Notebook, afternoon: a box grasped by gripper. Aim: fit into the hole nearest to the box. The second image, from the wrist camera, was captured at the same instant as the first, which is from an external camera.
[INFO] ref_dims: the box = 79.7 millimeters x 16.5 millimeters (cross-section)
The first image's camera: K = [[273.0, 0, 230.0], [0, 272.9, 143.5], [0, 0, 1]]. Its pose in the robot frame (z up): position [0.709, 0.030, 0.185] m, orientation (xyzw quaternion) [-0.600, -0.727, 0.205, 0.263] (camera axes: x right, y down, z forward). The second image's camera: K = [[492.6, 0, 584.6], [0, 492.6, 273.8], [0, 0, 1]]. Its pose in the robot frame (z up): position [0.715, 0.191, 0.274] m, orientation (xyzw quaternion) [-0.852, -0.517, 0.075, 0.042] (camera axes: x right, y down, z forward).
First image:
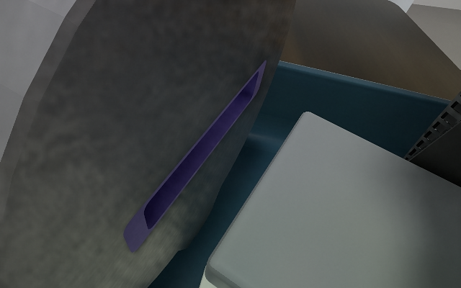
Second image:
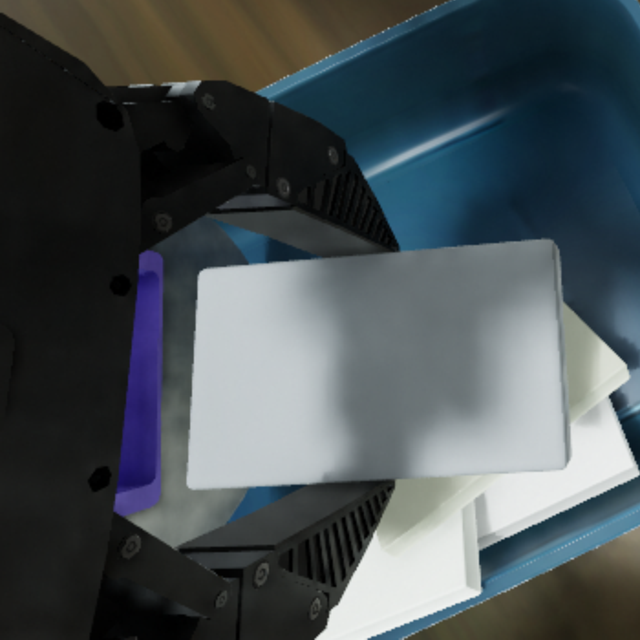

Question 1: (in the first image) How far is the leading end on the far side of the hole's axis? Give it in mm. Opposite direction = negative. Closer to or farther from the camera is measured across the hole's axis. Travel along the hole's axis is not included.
2.5
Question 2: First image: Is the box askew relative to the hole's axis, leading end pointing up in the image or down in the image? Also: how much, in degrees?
3° up
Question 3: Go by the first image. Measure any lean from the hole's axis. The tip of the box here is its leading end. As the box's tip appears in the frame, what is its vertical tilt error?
Tip tilted up
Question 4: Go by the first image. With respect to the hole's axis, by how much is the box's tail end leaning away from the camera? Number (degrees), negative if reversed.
-2
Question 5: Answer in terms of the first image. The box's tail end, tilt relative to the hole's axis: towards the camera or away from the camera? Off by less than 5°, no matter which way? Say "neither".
neither
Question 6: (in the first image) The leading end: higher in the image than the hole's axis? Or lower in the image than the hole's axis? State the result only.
Lower
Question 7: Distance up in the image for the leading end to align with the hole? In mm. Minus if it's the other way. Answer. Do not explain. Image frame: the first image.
5.5
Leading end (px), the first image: (261,178)
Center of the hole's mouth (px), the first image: (213,137)
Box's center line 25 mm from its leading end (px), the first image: (321,213)
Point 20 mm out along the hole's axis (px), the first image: (258,160)
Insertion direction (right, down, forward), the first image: [-0.87, -0.45, 0.20]
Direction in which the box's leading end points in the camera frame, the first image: [-0.85, -0.48, 0.23]
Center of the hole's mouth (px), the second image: (135,375)
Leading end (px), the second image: (207,374)
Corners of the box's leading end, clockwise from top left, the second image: (195,269), (228,275), (219,479), (183,490)
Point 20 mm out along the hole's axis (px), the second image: (185,368)
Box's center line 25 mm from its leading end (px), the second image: (270,370)
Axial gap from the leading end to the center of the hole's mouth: 24.0 mm
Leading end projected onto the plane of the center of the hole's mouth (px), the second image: (148,382)
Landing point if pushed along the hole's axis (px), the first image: (208,150)
